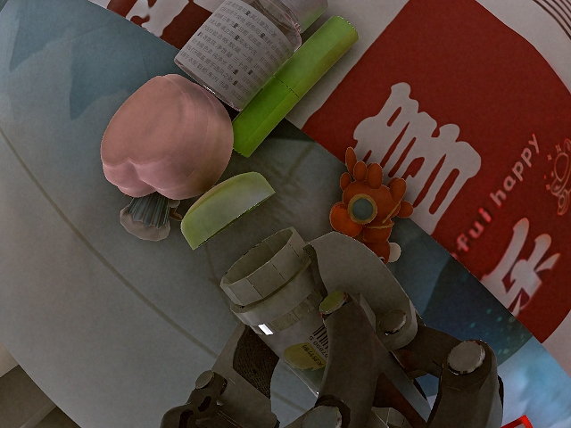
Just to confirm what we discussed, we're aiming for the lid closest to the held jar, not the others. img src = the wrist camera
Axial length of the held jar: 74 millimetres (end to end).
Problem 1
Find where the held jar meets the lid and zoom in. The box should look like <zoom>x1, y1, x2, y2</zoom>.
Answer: <zoom>60, 90, 370, 400</zoom>
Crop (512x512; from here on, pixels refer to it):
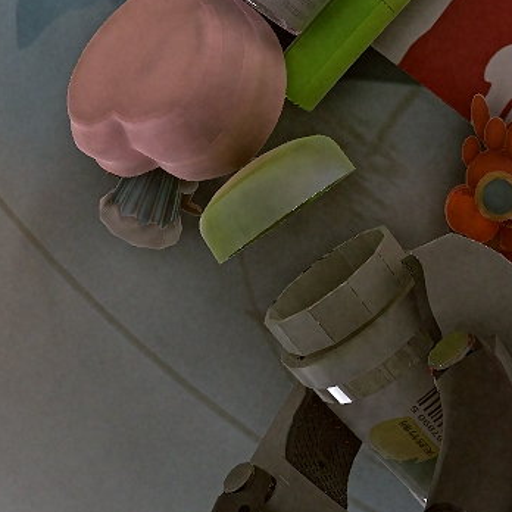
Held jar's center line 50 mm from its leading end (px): (437, 412)
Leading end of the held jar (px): (325, 273)
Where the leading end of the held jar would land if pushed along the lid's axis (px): (284, 216)
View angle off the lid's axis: 89°
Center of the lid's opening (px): (287, 216)
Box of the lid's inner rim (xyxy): [227, 173, 348, 258]
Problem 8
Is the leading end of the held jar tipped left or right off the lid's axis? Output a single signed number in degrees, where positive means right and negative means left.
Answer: -2
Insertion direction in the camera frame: [-0.57, -0.82, -0.06]
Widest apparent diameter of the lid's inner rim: 148 px
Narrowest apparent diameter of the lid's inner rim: 4 px
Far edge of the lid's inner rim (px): (288, 217)
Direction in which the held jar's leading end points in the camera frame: [-0.58, -0.80, -0.17]
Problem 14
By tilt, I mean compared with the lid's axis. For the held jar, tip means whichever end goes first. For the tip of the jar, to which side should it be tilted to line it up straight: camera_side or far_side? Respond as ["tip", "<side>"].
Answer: ["tip", "far_side"]
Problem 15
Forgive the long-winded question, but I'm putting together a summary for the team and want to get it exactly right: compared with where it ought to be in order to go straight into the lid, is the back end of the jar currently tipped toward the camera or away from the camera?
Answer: Away
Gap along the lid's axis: 16.4 mm
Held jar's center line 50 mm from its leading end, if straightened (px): (439, 424)
